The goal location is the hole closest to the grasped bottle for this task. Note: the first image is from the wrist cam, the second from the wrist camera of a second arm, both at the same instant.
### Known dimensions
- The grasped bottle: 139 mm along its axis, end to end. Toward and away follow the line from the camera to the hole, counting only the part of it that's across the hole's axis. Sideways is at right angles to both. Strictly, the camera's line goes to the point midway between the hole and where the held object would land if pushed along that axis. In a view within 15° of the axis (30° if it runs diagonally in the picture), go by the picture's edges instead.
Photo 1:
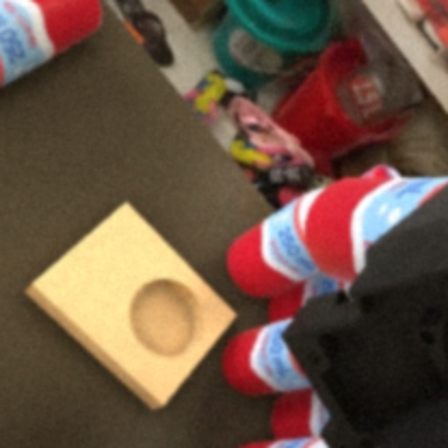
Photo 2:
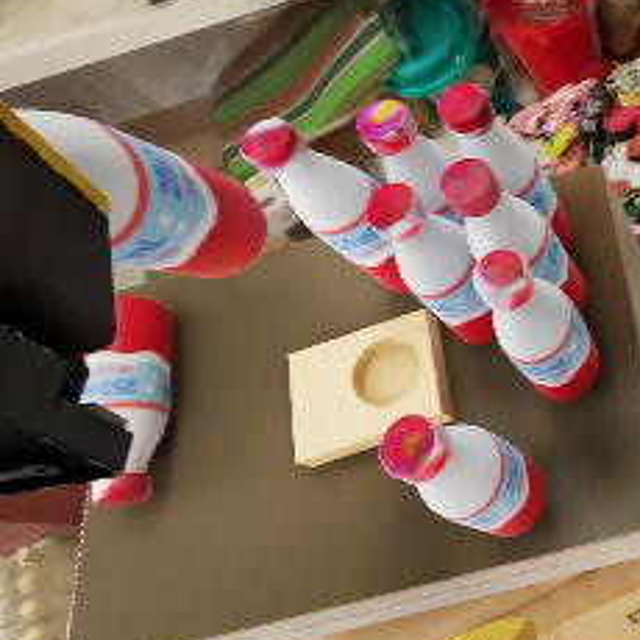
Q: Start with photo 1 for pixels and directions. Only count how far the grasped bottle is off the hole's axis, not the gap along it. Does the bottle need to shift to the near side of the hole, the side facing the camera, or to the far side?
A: near
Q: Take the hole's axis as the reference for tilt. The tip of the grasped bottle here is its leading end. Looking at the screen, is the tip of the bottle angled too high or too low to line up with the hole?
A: Too high
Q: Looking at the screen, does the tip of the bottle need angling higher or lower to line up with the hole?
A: Lower
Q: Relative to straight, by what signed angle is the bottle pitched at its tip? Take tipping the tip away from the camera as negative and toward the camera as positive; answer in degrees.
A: -22°
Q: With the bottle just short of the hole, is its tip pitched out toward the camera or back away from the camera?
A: Back away from the camera
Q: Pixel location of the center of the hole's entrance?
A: [167, 317]
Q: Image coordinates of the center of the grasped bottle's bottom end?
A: [347, 229]
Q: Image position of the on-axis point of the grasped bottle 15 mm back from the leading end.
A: [363, 231]
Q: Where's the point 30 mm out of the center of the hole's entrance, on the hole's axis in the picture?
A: [190, 304]
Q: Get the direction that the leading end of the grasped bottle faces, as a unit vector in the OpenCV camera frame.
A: [-0.45, -0.14, 0.88]
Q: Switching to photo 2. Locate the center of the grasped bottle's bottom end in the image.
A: [215, 227]
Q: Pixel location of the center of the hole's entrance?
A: [385, 371]
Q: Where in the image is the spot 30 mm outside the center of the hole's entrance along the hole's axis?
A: [356, 356]
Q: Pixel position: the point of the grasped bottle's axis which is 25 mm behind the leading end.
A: [179, 217]
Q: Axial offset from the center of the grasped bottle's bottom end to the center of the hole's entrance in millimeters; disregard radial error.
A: Hard to tell at this size: about 111 to 152 mm. A closer look would settle it.
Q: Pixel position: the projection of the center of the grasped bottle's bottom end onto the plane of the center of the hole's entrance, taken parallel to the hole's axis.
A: [399, 338]
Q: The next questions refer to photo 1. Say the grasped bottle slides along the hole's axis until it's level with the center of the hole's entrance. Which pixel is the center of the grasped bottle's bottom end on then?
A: [201, 308]
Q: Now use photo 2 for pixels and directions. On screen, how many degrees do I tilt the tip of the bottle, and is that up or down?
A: 10°, down
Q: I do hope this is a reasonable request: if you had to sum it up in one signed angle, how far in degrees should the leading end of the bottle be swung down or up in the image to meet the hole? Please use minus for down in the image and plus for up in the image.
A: -10°
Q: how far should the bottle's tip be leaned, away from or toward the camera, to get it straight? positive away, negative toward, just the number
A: -25°
